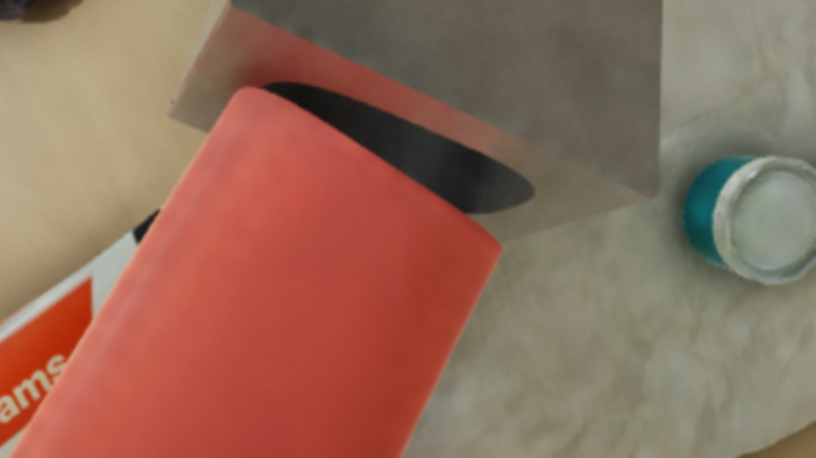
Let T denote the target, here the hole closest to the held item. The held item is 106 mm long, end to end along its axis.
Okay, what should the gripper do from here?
Tilt the held item's rear end 14.3° right, pivoting on its leading end. Move the held item 0.003 m right and 0.003 m away from the camera. Then push it straight in.

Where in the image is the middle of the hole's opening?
(387, 153)

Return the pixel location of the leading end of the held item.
(363, 175)

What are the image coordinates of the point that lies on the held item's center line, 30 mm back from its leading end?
(253, 374)

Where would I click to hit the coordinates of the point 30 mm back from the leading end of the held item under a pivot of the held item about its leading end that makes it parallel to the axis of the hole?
(310, 399)

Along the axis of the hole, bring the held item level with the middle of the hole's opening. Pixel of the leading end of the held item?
(371, 141)
